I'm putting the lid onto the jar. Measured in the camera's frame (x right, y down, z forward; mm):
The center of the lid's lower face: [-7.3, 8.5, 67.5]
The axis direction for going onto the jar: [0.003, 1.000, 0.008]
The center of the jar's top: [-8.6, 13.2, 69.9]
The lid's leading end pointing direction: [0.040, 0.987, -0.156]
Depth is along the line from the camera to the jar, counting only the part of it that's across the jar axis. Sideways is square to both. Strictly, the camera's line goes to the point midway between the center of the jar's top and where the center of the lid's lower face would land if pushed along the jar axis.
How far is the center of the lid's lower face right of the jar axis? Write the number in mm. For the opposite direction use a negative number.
1.1

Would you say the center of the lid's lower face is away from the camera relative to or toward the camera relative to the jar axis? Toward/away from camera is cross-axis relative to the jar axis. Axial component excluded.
toward

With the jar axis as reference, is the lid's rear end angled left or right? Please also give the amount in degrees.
left, 1 degree

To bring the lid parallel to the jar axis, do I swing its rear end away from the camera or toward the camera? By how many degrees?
toward, 10 degrees
